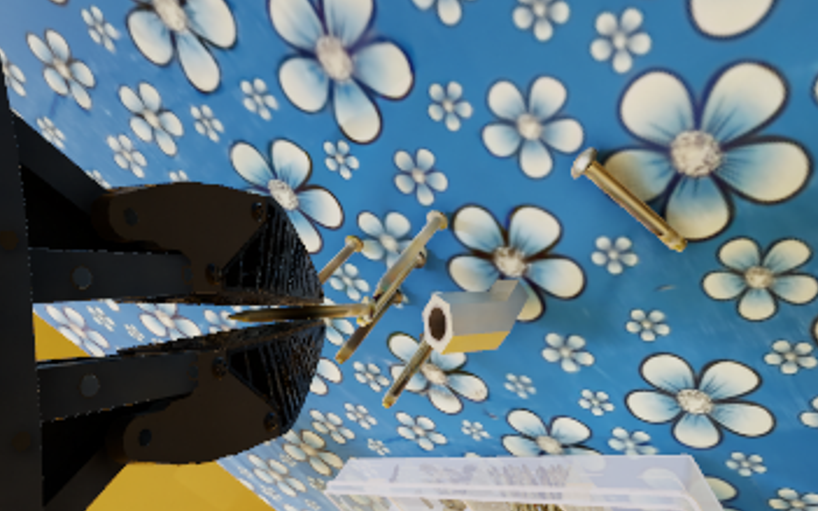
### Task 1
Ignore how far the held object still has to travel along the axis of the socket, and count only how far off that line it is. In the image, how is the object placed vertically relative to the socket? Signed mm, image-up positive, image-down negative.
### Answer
+7 mm

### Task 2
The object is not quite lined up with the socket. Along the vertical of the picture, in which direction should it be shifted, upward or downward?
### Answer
Downward

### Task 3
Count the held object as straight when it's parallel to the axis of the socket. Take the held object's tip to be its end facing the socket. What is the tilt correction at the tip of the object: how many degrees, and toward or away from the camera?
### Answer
4° away from the camera

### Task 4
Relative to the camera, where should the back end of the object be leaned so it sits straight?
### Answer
Toward the camera
